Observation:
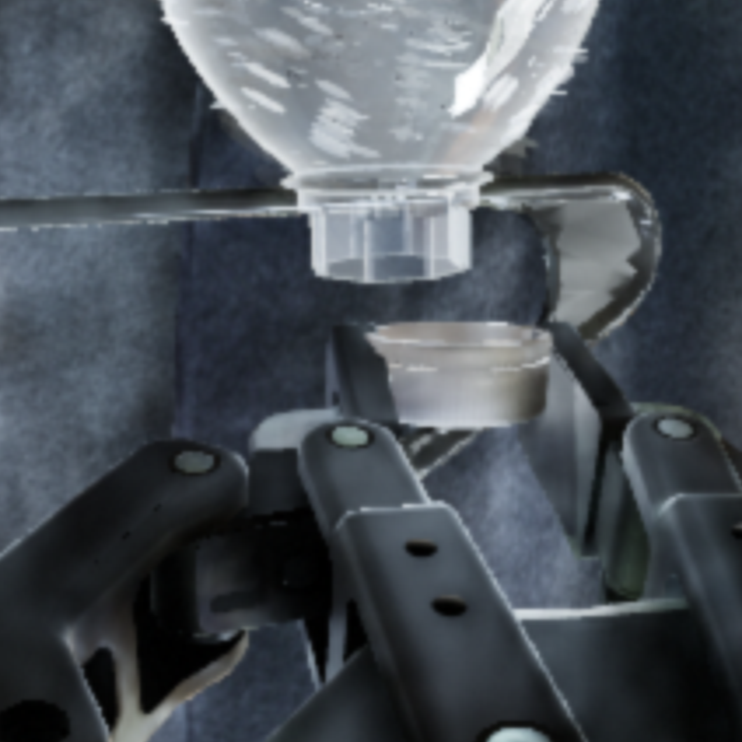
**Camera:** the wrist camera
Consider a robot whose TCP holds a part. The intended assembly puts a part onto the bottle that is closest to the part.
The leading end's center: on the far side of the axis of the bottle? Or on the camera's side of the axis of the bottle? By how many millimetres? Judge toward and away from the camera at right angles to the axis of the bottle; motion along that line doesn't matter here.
Hard to tell from this view: probably between 3.0 mm to the far side and 15.0 mm to the far side. I'd look again from closer, or from another side.

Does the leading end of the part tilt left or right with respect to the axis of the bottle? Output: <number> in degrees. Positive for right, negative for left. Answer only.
1

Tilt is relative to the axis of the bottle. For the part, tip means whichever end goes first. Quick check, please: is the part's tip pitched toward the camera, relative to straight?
No

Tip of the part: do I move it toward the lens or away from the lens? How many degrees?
Toward the lens, 6°

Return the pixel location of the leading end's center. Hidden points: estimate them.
(458,332)

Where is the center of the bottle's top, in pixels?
(389,266)

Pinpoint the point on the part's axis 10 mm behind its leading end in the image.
(456,397)

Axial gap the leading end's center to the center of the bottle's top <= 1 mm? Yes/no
No

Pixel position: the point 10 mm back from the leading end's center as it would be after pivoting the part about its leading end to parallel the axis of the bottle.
(458,396)

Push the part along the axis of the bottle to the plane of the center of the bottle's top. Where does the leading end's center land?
(457,255)
